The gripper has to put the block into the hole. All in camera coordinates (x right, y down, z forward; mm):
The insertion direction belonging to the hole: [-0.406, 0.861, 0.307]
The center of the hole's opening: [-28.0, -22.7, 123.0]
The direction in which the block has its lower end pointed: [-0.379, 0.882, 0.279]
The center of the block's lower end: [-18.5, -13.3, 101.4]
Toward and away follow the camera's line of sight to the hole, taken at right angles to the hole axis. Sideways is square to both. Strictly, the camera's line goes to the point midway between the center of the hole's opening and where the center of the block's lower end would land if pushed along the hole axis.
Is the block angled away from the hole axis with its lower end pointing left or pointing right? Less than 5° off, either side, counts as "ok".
ok
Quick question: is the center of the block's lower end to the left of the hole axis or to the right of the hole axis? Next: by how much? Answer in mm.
right, 6.6 mm
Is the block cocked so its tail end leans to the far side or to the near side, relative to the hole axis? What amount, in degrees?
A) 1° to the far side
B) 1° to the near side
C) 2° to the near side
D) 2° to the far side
D
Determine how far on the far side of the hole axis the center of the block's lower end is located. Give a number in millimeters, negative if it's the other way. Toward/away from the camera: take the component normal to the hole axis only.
-24.4
